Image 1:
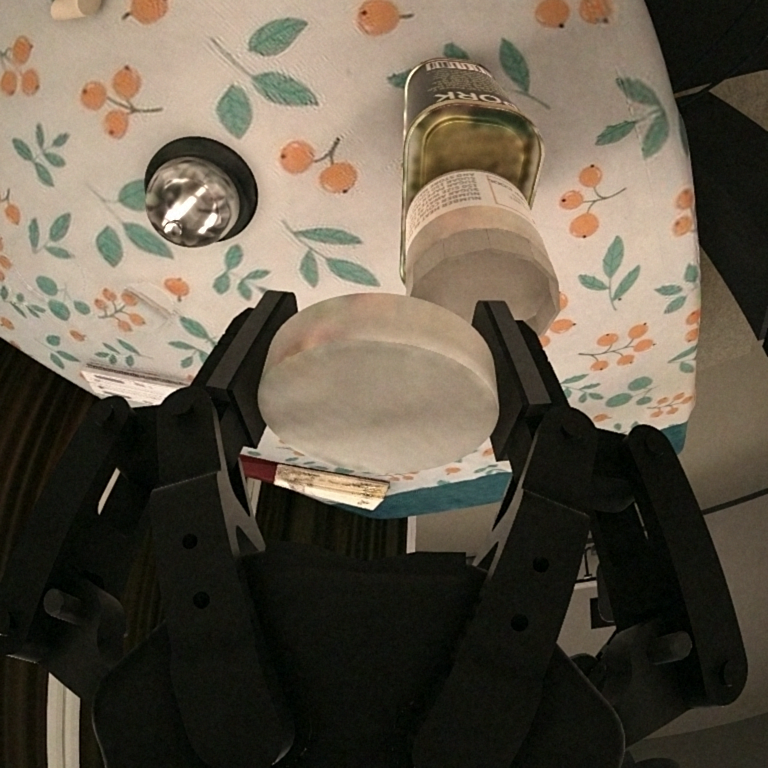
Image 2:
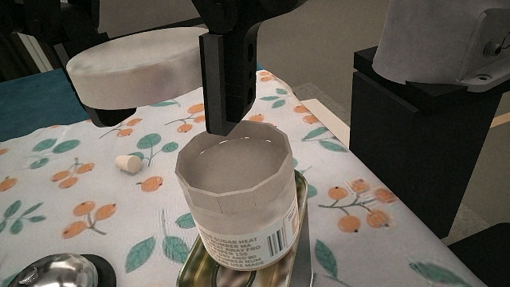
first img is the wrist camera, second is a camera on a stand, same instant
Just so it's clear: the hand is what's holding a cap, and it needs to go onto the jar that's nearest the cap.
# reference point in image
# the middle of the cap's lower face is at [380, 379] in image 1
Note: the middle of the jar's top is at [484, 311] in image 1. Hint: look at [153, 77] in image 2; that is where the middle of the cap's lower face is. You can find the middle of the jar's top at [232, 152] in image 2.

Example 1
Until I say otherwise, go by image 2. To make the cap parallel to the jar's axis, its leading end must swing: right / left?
Right
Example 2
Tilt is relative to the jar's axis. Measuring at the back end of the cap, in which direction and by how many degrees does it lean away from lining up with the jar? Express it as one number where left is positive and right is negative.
-2°
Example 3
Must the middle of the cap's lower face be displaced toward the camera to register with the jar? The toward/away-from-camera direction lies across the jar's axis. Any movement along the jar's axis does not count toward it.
Yes
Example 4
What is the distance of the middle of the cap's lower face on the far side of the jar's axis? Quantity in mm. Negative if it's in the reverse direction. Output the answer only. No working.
22.4
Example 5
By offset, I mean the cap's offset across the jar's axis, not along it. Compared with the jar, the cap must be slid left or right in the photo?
Right
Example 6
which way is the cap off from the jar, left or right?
left
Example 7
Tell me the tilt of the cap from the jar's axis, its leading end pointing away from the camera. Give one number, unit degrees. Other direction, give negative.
-3
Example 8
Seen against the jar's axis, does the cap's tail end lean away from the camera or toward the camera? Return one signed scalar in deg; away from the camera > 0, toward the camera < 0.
3
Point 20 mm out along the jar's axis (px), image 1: [492, 364]
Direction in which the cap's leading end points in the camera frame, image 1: [0.06, -0.80, 0.60]
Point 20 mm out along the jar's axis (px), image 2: [222, 111]
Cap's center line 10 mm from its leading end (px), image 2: [145, 53]
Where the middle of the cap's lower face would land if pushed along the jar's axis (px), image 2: [176, 139]
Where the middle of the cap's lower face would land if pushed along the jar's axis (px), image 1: [385, 291]
